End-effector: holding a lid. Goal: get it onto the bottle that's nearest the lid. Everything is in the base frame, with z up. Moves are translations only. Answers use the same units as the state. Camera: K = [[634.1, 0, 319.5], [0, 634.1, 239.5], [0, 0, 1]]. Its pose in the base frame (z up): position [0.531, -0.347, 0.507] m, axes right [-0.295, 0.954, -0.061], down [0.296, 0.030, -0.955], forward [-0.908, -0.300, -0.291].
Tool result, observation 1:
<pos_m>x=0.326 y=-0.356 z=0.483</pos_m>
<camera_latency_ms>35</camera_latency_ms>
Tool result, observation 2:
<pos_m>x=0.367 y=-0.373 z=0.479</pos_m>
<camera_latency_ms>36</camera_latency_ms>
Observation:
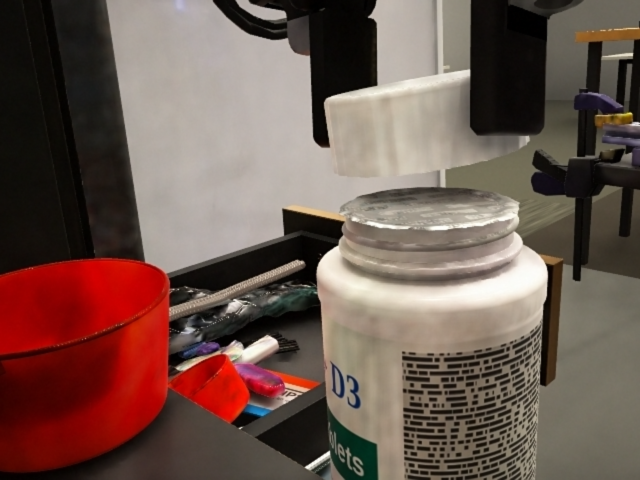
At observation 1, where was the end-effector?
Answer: x=0.326 y=-0.356 z=0.483
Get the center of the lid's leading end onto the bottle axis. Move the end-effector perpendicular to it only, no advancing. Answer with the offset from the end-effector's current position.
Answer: x=0.027 y=0.004 z=0.000
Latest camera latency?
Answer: 36 ms
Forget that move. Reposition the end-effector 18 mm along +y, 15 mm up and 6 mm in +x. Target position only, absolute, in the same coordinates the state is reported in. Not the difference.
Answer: x=0.373 y=-0.355 z=0.494
